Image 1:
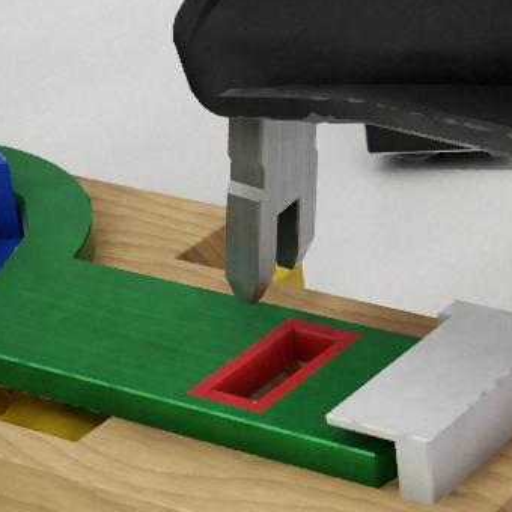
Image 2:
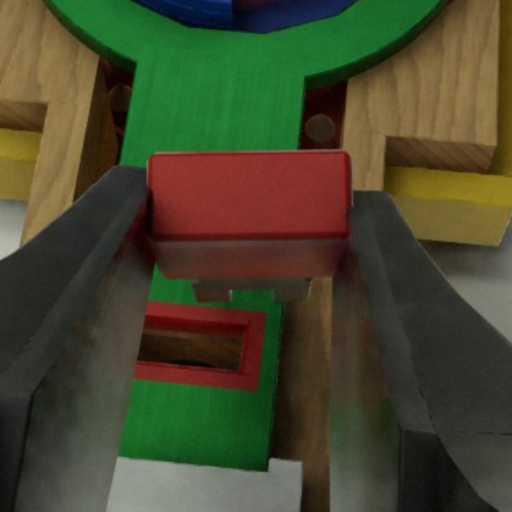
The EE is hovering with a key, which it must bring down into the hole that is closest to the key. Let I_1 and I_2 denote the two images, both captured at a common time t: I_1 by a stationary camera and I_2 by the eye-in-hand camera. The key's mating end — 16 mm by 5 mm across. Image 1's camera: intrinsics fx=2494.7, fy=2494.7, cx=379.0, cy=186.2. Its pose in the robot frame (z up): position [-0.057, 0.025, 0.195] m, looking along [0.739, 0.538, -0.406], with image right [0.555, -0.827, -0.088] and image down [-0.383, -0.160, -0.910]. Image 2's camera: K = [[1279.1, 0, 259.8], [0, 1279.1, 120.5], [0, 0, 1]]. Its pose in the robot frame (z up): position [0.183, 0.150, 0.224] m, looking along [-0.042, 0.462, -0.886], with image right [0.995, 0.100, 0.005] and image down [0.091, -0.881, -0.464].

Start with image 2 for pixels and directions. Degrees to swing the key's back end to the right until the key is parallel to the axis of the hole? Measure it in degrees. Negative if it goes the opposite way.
1
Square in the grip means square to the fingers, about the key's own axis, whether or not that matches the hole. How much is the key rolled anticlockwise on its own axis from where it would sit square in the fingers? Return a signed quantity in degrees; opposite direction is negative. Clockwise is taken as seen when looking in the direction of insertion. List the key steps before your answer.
Across its bottom, its midline runs from [202, 290] to [301, 289]
Square in the fingers, that would run from [202, 284] to [301, 295]
So it's rolled about 7° anticlockwise
Answer: 7
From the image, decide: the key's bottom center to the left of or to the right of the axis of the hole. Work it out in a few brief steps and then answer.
Bottom at [252, 289], hole at [183, 343]
Gap along the axis ≈ 6.1 mm
Pushed straight in, it lands at [252, 304]
Its miss has a component of 71.0 px to the right
Scale that way ≈ 6.79 px/mm
Offset = 71.0 / 6.79 = 10.5 mm
Answer: Right
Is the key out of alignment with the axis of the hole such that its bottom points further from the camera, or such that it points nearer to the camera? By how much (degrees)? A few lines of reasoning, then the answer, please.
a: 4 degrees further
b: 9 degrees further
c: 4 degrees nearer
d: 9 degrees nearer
If it were straight, the key would be seen about 20° from end-on
It's seen about 11° from end-on
Its back end leans 20 - 11 = 9° nearer to the camera, so its bottom points further from the camera
Answer: b
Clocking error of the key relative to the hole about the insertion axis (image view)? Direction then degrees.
CCW 7 deg
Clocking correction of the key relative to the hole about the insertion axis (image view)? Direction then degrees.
CW 7 deg
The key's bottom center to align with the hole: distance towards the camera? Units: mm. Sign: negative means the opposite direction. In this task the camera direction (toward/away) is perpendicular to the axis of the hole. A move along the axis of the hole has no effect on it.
5.2
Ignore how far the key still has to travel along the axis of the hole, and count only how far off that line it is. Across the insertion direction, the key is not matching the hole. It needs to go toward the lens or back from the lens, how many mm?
Toward the lens, 5.2 mm.
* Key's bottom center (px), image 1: [269, 282]
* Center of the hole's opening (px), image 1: [276, 363]
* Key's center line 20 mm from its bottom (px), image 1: [273, 149]
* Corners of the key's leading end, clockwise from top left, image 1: [231, 302], [284, 256], [306, 262], [254, 310]
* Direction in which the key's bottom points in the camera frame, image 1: [-0.05, 0.88, 0.48]
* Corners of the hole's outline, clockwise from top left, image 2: [127, 316], [245, 328], [241, 371], [121, 359]
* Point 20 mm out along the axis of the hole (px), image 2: [176, 296]
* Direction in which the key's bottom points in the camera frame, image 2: [0.00, 0.32, 0.95]
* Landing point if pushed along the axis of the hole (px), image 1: [274, 323]
